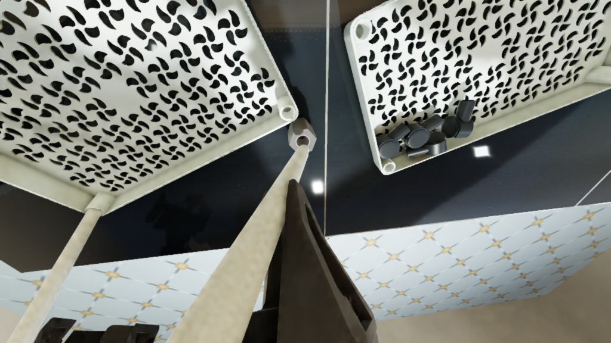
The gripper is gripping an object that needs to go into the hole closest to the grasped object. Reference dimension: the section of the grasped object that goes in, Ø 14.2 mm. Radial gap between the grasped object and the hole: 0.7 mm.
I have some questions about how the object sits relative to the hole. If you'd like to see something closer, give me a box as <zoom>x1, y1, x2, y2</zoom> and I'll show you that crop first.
<zoom>260, 120, 360, 220</zoom>
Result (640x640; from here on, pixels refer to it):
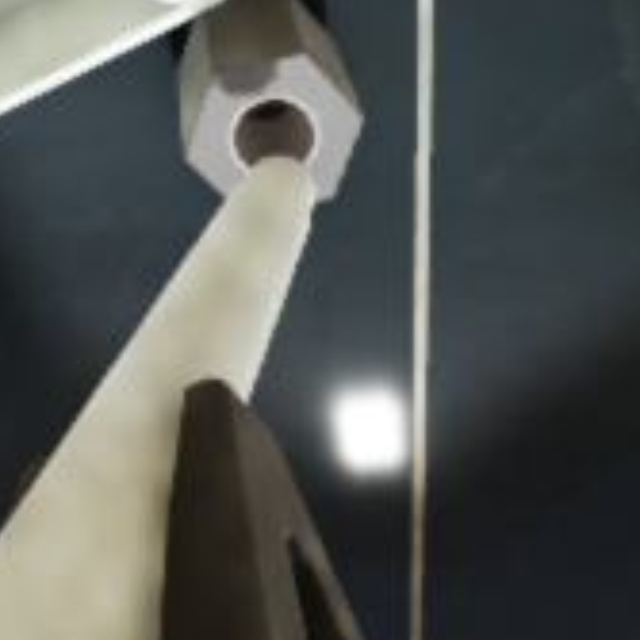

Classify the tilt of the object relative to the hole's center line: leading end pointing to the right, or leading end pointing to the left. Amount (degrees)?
Right, 9.9°

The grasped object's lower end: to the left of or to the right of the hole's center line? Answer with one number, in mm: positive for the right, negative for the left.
-1.0

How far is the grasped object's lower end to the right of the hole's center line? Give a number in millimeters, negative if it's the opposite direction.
-1.0

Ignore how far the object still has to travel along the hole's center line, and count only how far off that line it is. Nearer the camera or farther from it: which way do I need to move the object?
Nearer the camera.

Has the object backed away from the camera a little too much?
Yes

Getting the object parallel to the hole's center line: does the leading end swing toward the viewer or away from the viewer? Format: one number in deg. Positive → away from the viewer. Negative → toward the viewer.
-14.0
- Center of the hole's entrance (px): (274, 138)
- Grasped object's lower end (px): (280, 189)
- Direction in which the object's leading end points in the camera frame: [0.11, -0.35, 0.93]
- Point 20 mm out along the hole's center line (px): (285, 183)
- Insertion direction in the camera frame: [-0.11, -0.53, 0.84]
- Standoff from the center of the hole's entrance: 18.3 mm
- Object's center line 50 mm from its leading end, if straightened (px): (315, 340)
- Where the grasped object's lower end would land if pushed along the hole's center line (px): (271, 148)
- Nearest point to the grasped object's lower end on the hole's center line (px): (284, 178)
